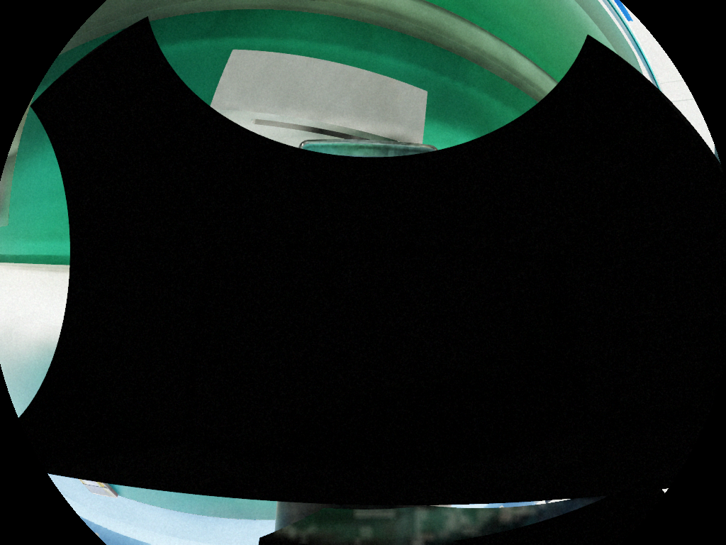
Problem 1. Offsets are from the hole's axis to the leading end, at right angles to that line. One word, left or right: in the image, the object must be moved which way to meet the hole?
left
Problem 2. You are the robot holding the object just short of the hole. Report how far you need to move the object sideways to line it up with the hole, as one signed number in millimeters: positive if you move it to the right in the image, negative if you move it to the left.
-31.4 mm
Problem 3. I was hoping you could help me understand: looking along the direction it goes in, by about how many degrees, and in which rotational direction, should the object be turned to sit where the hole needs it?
16° clockwise
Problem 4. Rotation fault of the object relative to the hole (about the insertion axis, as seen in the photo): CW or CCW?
CCW
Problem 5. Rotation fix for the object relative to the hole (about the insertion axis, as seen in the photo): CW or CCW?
CW
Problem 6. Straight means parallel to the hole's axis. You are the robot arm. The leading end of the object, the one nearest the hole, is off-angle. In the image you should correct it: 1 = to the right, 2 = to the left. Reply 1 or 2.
1
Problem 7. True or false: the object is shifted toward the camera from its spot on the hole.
True
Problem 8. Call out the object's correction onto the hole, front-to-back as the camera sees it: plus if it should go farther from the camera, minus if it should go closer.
+9.0 mm
